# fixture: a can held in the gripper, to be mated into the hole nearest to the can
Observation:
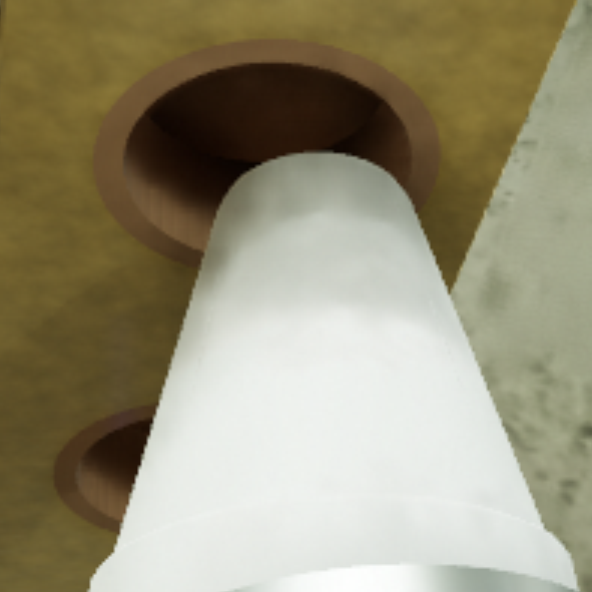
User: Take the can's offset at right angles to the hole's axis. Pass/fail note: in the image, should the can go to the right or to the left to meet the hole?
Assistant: To the left

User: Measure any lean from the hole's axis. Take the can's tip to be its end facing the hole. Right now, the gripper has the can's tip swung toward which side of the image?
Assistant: Right

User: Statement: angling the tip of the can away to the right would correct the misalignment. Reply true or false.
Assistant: false

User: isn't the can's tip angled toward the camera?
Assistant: yes

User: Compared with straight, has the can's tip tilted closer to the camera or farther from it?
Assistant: Closer to the camera.

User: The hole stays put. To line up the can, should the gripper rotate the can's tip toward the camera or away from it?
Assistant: Rotate the tip 3° away from the camera.

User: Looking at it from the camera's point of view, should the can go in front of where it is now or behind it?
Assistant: front
